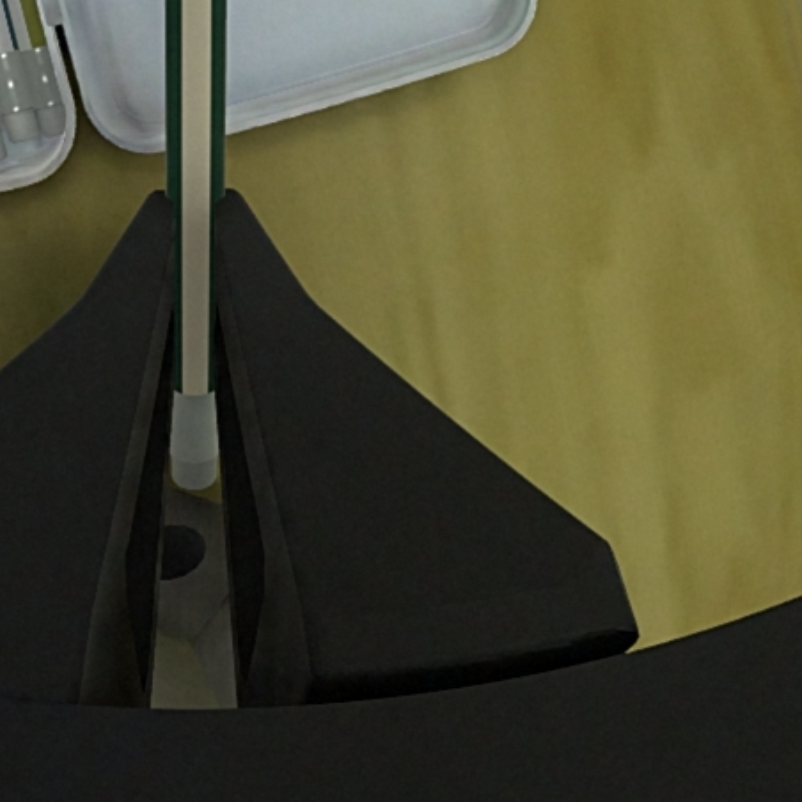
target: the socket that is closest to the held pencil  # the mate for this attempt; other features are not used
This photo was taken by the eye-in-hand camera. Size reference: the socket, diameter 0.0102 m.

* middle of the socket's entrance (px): [169, 551]
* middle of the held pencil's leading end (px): [194, 478]
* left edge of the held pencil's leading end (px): [172, 481]
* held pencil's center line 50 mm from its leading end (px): [195, 172]
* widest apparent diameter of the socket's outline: 75 px
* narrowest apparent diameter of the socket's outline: 54 px
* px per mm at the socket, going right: 7.2
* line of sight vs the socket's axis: 39°
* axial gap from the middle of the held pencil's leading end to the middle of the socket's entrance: 1.7 mm
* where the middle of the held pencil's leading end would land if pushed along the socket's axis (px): [196, 485]
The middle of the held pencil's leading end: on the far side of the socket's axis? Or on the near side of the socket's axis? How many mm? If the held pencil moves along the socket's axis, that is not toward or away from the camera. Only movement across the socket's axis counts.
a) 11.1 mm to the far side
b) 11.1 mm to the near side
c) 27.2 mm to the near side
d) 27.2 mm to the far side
a
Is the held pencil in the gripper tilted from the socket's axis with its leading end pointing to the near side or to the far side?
near side
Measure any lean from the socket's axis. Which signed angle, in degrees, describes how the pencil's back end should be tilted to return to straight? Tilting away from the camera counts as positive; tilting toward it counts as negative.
-4°
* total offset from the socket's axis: 13.1 mm
